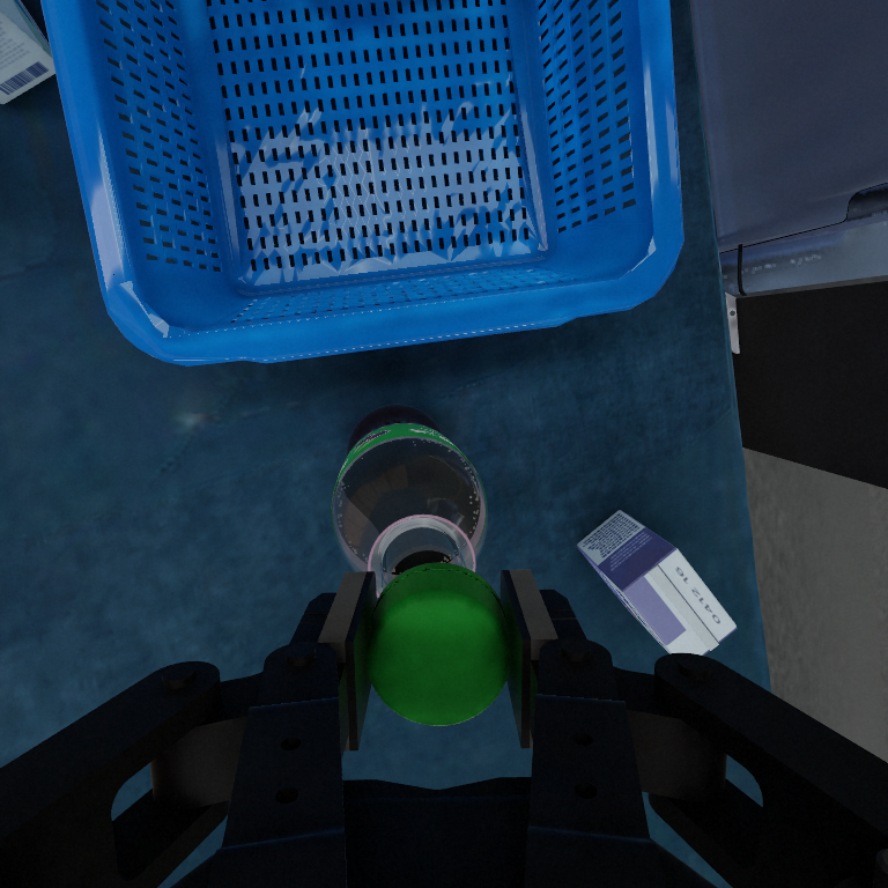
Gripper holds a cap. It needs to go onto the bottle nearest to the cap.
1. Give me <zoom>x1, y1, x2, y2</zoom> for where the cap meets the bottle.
<zoom>320, 420, 610, 710</zoom>
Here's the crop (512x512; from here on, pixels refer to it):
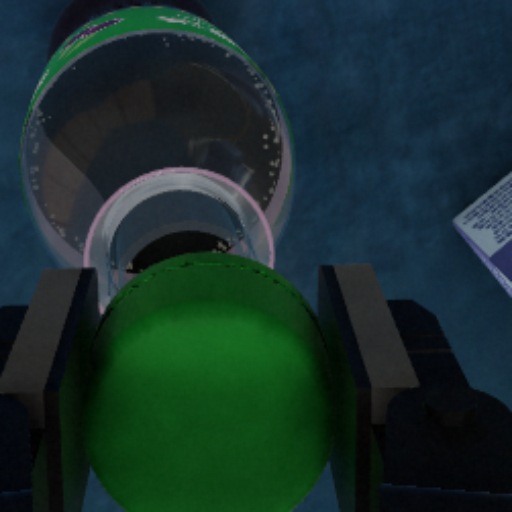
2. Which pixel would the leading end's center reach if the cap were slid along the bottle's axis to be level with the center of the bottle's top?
(187, 272)
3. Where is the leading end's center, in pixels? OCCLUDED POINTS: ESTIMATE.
(208, 364)
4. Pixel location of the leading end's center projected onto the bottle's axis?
(208, 394)
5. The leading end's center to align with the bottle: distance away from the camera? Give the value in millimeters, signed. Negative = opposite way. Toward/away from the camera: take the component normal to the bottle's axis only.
+4.0
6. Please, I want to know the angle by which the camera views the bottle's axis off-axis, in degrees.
22°
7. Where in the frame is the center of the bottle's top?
(187, 296)
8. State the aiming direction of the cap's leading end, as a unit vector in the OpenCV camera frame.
[-0.01, -0.16, 0.99]
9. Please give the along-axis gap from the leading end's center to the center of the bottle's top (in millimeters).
33.9 mm
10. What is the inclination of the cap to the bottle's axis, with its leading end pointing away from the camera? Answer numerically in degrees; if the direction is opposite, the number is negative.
+1
